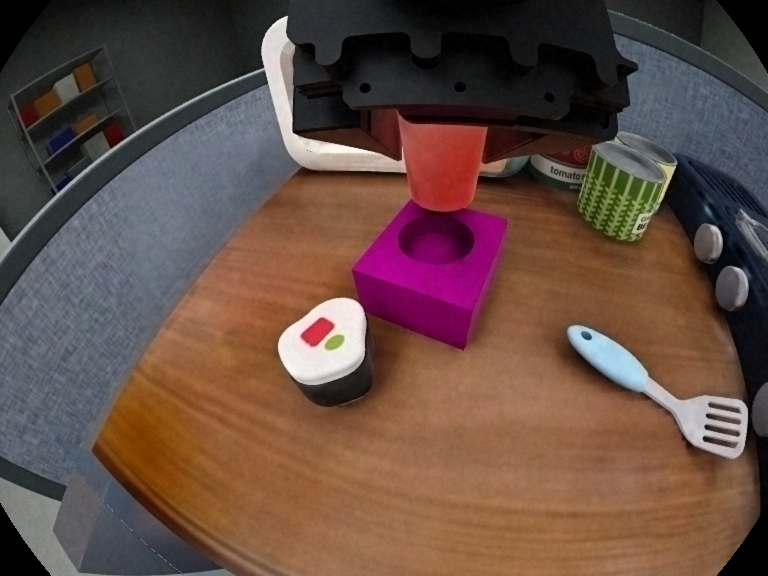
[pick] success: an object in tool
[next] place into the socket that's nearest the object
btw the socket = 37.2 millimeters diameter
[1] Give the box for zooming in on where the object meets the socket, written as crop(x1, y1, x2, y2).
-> crop(330, 120, 550, 340)
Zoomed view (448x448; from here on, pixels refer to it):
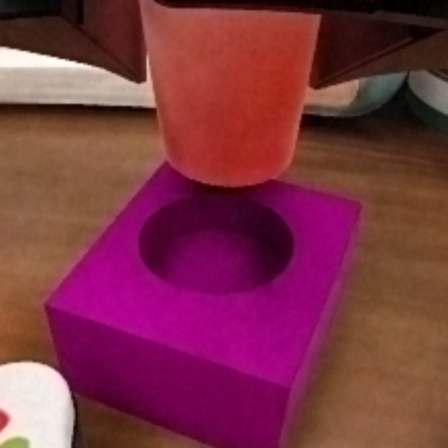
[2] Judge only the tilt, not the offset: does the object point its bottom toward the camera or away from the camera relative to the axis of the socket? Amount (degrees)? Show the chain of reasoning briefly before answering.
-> Bottom at [228, 157]
30 mm back along its center line: [229, 49]
If it were straight, that would be at [228, 51]
The difference has a component of 1.8 px away from the camera
At about 1.54 px/mm, that's 1.8 / 1.54 = 1.2 mm
Its upper end leans asin(1.2 / 30) = 2° that way, so its bottom points toward the camera
Answer: Toward, 2°
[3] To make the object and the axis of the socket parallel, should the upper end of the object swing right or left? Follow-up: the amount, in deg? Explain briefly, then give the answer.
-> Bottom at [228, 157]
30 mm back along its center line: [229, 49]
If it were straight, that would be at [228, 51]
The difference has a component of 1.2 px right
At about 4.25 px/mm, that's 1.2 / 4.25 = 0.3 mm
Its upper end leans asin(0.3 / 30) = 1° that way, so its bottom points left
Answer: Left, 1°
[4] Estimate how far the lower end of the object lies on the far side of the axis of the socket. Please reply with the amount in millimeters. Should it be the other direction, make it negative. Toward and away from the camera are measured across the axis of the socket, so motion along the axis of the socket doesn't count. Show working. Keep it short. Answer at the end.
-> Bottom at [228, 157], socket at [216, 239]
Gap along the axis ≈ 7.0 mm
Pushed straight in, it lands at [227, 179]
Its miss has a component of 60.3 px away from the camera
Scale that way ≈ 2.35 px/mm
Offset = 60.3 / 2.35 = 25.7 mm
Answer: 25.7
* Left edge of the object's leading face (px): [166, 155]
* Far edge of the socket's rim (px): [217, 193]
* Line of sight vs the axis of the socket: 51°
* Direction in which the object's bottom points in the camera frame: [0.09, 0.69, 0.72]
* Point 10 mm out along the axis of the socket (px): [216, 205]
